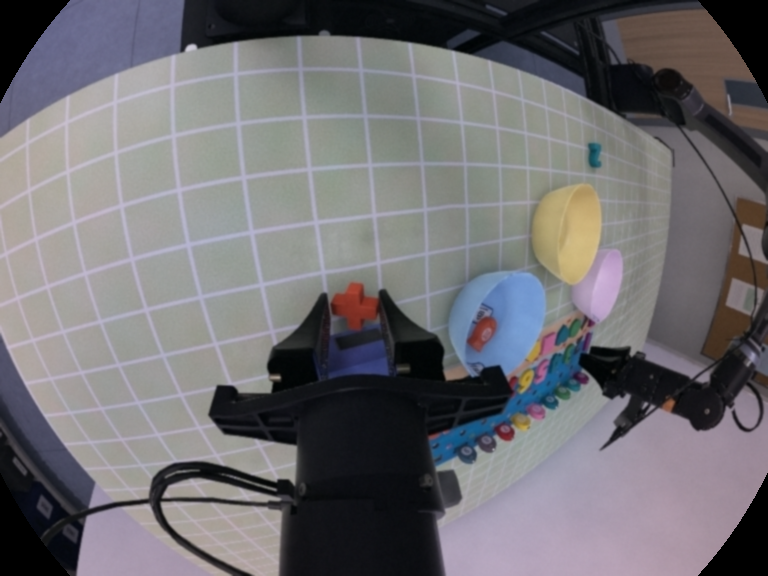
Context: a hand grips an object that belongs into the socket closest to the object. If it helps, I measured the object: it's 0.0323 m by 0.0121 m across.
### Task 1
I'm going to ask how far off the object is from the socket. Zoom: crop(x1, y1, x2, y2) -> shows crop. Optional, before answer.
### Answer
crop(290, 250, 410, 370)
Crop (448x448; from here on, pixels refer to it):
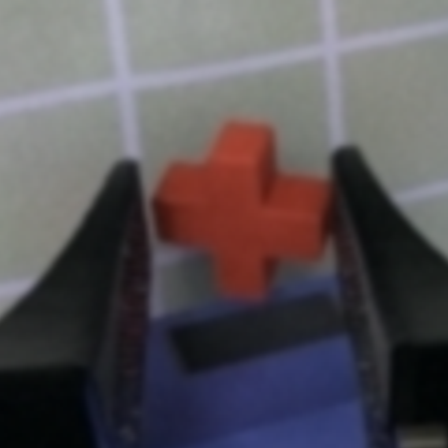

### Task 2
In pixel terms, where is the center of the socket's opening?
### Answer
[259, 330]

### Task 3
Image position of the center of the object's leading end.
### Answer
[250, 279]

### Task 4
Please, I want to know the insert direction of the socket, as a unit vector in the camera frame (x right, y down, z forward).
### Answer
[-0.07, 0.83, 0.56]

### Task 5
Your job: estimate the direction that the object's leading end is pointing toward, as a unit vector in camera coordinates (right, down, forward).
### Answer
[0.00, 0.82, 0.58]

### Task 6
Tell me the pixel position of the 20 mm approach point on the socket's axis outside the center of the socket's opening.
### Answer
[261, 251]

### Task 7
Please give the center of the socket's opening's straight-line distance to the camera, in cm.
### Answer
21.3 cm

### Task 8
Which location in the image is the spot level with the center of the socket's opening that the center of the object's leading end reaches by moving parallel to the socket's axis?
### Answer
[249, 307]

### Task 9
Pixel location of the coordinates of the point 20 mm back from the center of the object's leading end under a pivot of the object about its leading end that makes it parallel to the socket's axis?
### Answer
[251, 197]

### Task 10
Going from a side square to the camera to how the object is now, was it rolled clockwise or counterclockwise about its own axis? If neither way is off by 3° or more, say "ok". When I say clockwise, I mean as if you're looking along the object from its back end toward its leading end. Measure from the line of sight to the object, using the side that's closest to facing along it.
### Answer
clockwise

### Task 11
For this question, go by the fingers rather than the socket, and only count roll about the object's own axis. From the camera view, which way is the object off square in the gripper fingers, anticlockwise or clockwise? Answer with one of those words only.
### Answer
clockwise

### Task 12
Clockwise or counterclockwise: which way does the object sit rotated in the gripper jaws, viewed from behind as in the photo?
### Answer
Clockwise

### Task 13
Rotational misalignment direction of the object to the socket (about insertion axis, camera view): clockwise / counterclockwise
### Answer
clockwise

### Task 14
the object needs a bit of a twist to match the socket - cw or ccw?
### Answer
ccw

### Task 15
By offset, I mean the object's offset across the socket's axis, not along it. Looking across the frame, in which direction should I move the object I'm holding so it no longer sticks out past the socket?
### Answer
To the right.

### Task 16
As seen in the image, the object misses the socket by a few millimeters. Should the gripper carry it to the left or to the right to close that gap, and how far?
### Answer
To the right, 2.0 mm

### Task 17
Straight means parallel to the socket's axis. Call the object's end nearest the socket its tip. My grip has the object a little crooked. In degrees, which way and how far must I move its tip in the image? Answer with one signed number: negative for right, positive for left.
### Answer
4°

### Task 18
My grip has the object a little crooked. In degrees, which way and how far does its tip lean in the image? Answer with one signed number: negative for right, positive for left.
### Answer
-4°

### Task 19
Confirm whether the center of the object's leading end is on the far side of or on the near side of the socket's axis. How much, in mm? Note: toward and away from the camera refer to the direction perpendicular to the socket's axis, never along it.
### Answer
far side, 6.7 mm

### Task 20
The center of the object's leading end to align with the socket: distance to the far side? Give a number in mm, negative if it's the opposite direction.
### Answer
-6.7
